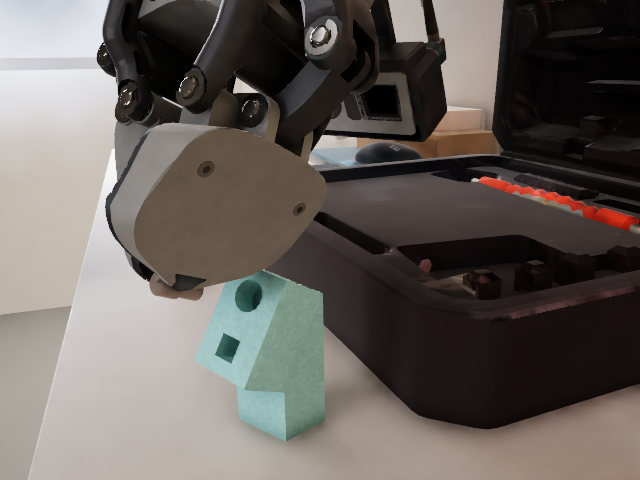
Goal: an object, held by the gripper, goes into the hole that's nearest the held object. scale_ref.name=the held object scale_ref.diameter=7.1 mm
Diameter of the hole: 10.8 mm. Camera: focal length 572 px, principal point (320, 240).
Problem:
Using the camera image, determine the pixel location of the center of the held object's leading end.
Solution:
(197, 291)

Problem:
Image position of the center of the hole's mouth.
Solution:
(248, 295)

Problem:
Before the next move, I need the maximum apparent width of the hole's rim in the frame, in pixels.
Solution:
34 px

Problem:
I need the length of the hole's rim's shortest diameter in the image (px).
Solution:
26 px

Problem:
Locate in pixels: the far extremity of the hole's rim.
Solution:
(235, 292)

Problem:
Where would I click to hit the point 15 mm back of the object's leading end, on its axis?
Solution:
(160, 283)

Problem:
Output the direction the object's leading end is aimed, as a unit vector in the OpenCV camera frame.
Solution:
[0.51, 0.23, 0.83]

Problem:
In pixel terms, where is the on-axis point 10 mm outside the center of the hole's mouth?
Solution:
(229, 290)

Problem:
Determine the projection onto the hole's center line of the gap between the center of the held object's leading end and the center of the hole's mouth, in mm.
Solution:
21 mm

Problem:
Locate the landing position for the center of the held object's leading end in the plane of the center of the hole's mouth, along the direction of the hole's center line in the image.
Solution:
(241, 303)

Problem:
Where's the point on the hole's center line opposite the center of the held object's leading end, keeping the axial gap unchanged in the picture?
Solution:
(205, 283)

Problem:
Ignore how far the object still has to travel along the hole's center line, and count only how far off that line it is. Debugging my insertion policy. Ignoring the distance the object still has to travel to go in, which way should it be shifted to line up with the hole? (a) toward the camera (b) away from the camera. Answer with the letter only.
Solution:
a

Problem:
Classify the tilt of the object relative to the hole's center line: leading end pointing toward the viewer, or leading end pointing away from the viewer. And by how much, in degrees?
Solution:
Toward, 1°

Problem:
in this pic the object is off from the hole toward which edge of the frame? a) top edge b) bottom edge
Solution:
b

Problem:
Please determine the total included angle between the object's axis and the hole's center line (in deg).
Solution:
2°
